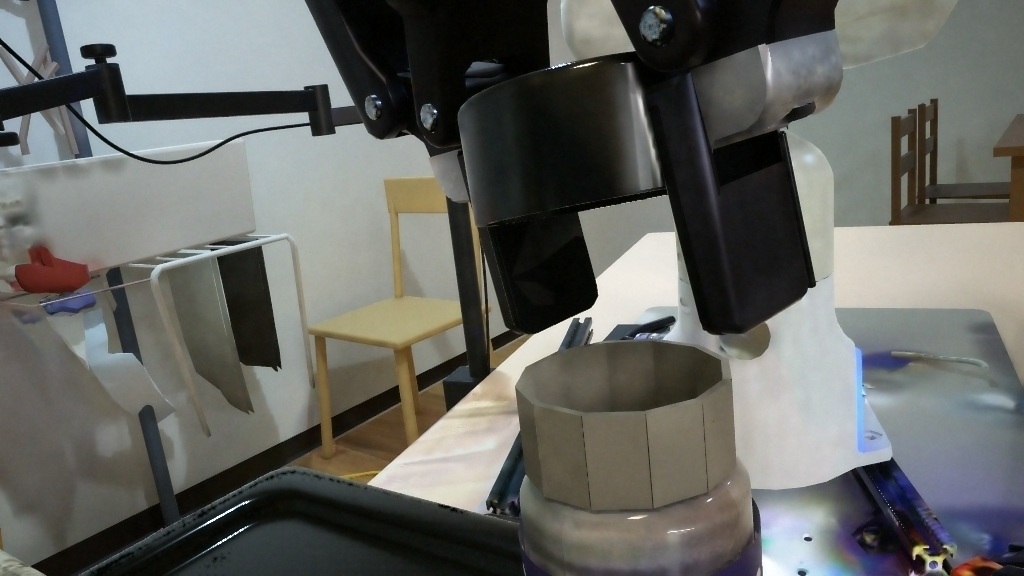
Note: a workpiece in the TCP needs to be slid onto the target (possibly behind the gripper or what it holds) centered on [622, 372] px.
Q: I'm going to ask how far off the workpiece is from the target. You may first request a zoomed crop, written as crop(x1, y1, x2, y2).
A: crop(280, 0, 830, 550)
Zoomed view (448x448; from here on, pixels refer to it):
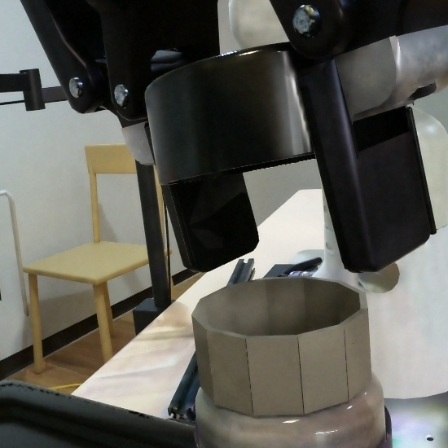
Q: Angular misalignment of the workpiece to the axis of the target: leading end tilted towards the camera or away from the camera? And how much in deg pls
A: towards, 9°
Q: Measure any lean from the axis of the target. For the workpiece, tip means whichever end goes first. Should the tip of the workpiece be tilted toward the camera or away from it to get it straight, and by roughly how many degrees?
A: Away from the camera, 9°
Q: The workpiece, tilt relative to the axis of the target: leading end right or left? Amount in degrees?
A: right, 3°
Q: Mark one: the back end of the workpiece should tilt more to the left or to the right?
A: right
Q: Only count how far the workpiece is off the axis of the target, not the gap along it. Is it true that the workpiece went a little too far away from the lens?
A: No
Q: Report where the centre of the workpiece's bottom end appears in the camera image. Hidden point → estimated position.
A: (262, 170)
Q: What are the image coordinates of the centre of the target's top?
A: (278, 303)
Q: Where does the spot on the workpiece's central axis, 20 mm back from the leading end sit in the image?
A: (248, 75)
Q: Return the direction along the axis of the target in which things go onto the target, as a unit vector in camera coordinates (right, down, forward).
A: [0.12, 0.97, 0.23]
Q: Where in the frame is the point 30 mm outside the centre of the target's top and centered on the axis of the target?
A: (267, 171)
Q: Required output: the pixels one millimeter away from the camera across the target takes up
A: 1.6
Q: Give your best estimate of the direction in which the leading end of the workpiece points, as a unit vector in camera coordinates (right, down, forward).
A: [0.15, 0.99, 0.08]
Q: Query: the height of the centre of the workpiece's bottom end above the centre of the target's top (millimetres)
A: 30.5 mm
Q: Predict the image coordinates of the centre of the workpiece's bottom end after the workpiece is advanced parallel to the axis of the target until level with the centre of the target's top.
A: (274, 306)
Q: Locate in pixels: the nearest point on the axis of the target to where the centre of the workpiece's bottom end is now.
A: (267, 169)
